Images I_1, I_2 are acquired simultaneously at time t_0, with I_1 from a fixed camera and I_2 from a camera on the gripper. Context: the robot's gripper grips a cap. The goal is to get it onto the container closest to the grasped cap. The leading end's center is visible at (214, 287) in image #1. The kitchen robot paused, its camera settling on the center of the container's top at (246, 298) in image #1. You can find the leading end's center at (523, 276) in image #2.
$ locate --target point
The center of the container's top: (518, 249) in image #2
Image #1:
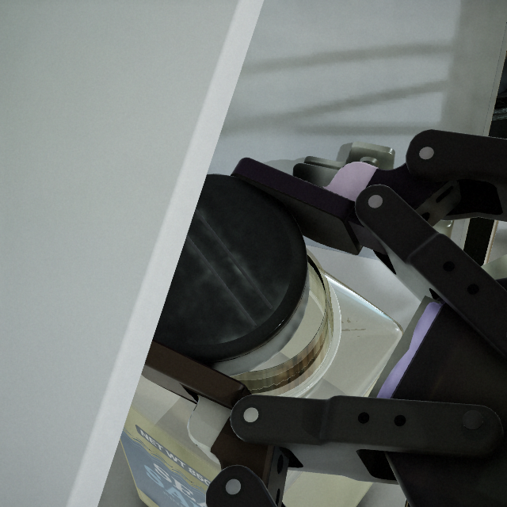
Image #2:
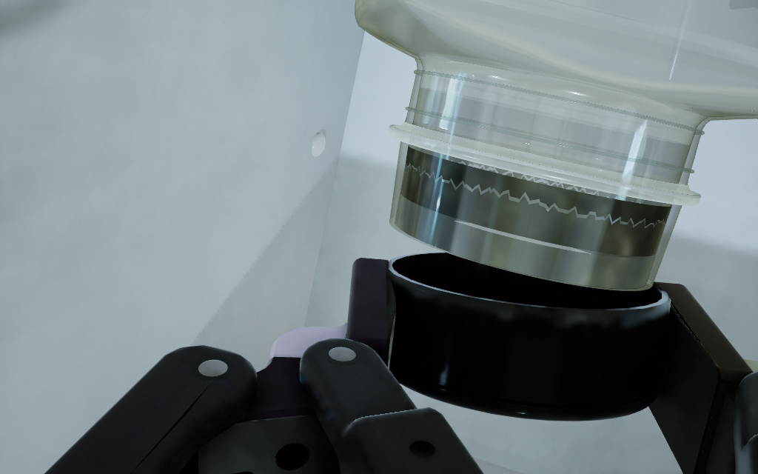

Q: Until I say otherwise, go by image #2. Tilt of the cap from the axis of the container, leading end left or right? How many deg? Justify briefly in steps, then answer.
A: Leading end at (523, 276)
10 mm back along its center line: (518, 326)
If it were straight, that would be at (511, 325)
The difference has a component of 6.7 px right
At about 5.17 px/mm, that's 6.7 / 5.17 = 1.3 mm
Its back end leans asin(1.3 / 10) = 7° that way, so its leading end points left
Answer: 7° left
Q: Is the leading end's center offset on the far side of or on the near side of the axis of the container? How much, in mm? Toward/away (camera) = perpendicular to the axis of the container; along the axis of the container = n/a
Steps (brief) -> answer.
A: Image #2: leading end at (523, 276), container at (518, 249)
Image #1: leading end at (214, 287), container at (246, 298)
Let g be the gap along the axis, d the offset away from image #2's camera, and s the offset to the right in image #2
s ≈ 2.2 mm
In image #2 it looks 4.8 mm out along the axis: 0.99 g - 0.15 d = 4.8
In image #1 it looks -9.0 mm across the axis (right is positive): -0.92 d - 0.4 s = -9.0
Solving: g = 6.2 mm, d = 8.8 mm
Answer: 8.8 mm to the far side
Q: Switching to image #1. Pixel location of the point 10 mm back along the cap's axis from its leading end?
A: (210, 275)
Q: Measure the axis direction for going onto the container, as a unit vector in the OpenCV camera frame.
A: [0.03, 0.48, 0.88]
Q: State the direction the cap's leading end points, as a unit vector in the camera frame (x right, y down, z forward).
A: [0.07, 0.36, 0.93]
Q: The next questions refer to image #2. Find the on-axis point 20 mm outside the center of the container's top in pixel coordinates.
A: (492, 352)
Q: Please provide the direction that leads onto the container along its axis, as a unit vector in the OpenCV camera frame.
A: [0.21, -0.96, -0.17]
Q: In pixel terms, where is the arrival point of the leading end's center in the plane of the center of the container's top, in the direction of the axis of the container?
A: (531, 245)
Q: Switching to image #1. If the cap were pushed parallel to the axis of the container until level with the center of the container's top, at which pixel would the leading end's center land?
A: (215, 296)
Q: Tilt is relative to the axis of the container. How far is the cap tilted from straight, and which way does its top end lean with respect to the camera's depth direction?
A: 7 degrees, top end toward the camera
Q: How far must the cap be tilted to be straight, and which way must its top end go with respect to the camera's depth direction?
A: 7 degrees, top end away from the camera
